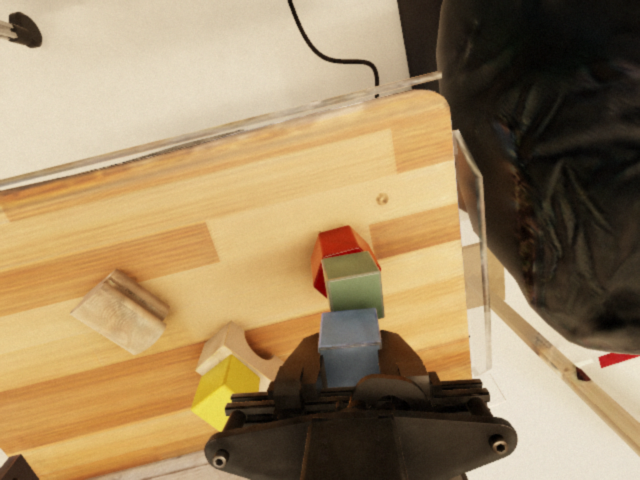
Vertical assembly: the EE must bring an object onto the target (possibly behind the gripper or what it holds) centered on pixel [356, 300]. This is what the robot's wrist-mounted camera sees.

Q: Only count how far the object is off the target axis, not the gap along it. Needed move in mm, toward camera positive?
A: 16.0 mm
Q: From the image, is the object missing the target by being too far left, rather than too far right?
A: Yes
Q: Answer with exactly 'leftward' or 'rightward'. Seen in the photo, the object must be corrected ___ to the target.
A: rightward
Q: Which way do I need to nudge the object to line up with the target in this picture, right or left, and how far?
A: Right, 8.5 mm
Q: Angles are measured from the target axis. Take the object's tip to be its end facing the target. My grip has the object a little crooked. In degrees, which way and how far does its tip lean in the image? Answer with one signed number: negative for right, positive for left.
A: -5°
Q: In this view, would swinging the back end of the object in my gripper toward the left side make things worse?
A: Yes
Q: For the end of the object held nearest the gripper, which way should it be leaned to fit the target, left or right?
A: right
